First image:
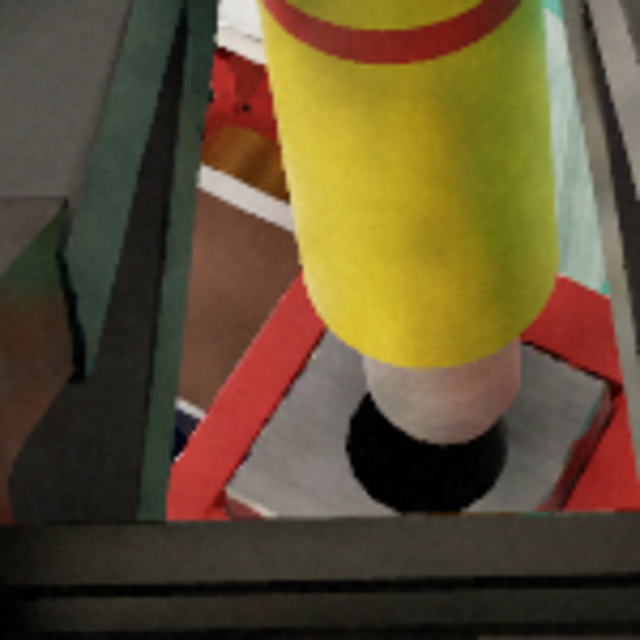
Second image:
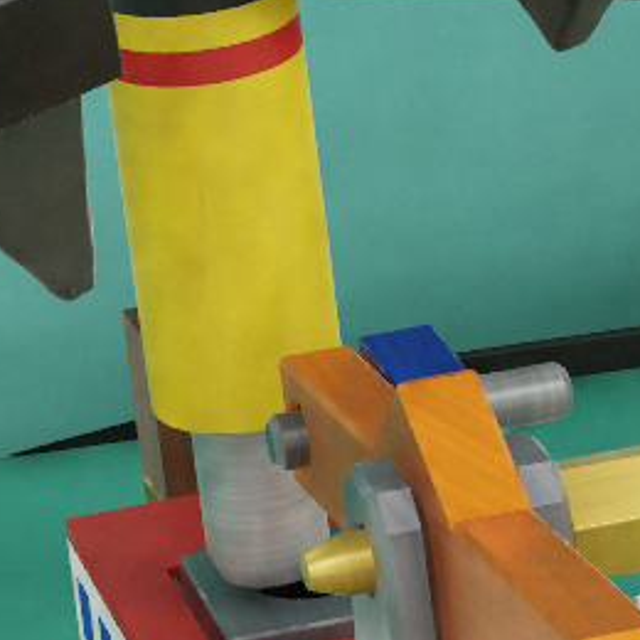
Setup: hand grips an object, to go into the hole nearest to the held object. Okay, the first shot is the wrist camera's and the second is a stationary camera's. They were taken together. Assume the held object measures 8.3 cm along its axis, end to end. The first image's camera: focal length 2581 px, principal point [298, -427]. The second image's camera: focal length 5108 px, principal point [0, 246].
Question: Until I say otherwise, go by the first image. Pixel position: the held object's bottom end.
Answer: [445, 386]

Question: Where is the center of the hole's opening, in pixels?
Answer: [427, 441]

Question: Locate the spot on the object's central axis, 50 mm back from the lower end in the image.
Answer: [405, 46]

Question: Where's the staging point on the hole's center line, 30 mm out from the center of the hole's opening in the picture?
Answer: [401, 257]

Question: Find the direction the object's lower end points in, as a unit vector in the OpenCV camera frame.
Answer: [0.10, 0.74, 0.66]

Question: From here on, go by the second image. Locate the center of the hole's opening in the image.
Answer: [310, 572]

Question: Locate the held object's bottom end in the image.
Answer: [271, 566]

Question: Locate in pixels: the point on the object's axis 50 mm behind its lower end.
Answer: [217, 155]

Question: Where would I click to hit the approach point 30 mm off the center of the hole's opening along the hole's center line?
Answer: [283, 328]

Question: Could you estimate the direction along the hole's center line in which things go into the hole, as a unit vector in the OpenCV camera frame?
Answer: [0.12, 0.93, 0.34]

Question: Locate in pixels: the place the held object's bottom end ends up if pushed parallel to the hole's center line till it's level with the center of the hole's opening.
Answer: [273, 581]

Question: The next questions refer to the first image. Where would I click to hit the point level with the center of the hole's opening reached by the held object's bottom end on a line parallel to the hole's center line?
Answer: [446, 397]

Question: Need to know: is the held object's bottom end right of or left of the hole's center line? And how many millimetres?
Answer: right, 2.3 mm

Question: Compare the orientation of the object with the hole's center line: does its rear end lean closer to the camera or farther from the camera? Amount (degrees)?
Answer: farther, 1°

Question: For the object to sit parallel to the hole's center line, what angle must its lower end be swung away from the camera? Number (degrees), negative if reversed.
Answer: 1

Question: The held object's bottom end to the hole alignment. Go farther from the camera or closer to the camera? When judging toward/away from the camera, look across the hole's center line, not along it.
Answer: closer

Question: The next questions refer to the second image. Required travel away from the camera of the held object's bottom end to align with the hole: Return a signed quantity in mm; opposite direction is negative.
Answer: 1.4

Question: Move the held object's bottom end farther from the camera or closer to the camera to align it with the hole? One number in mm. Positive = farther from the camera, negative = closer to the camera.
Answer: 1.4
